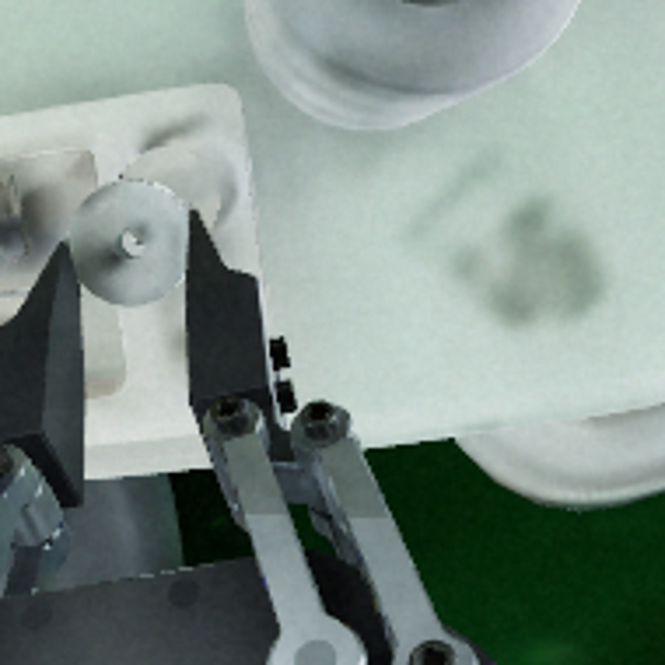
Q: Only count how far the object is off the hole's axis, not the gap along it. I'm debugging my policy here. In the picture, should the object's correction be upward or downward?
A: Upward
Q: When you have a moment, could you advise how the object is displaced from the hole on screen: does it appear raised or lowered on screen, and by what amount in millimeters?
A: Lowered, 6.3 mm
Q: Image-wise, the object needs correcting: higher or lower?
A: Higher
